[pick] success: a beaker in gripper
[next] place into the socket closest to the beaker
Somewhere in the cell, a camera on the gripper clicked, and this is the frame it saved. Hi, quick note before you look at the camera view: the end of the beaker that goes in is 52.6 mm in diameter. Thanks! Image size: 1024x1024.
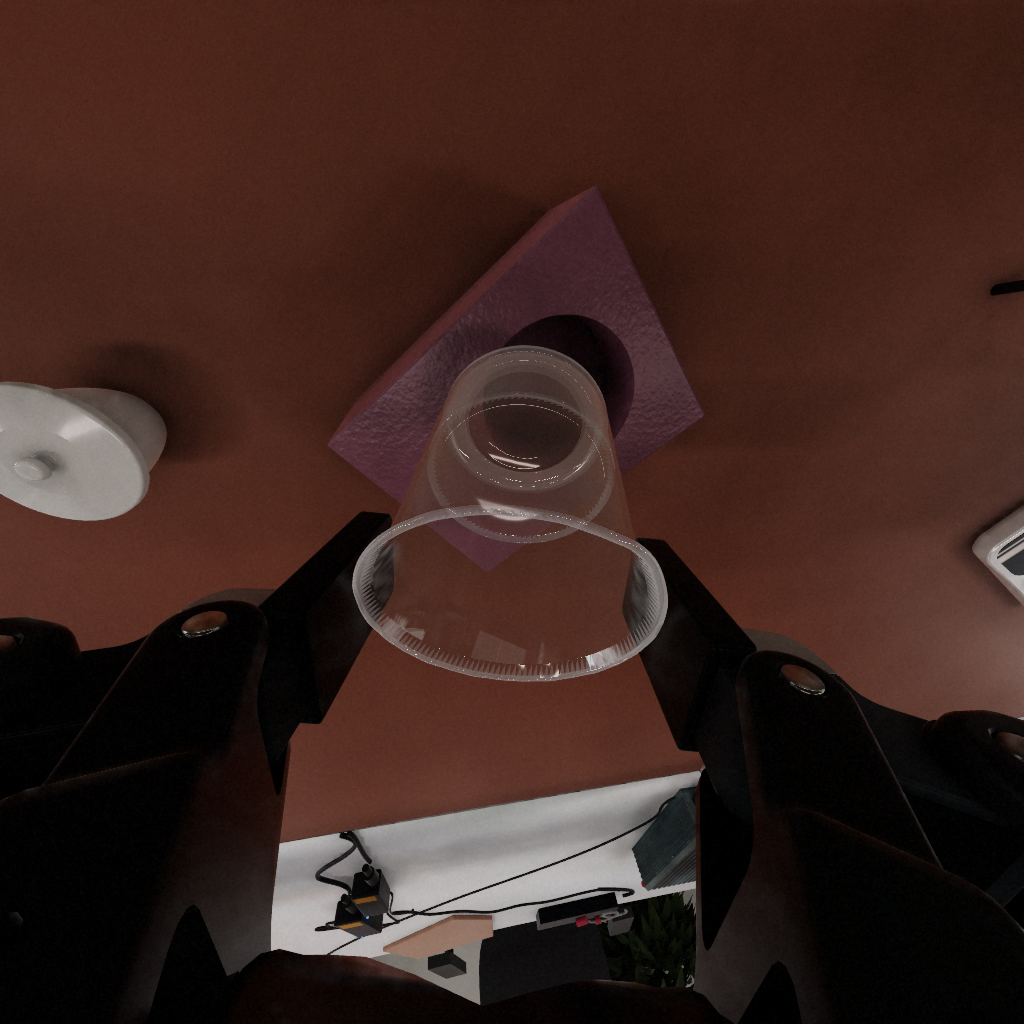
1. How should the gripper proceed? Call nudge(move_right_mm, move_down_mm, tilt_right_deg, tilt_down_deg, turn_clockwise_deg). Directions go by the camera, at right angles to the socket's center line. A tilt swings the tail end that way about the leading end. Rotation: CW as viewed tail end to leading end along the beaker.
nudge(13.8, -4.6, 13, -10, 0)
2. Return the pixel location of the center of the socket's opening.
[560, 401]
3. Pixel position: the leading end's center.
[525, 424]
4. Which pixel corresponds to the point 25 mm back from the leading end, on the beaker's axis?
[520, 470]
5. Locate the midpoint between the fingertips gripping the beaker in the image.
[510, 557]
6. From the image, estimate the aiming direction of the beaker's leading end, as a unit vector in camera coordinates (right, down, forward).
[0.07, -0.69, 0.72]
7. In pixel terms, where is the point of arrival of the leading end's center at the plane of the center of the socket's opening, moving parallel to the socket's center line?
[520, 416]
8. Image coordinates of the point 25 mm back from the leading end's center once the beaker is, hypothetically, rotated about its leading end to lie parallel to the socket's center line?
[541, 456]
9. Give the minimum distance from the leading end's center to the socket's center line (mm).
15
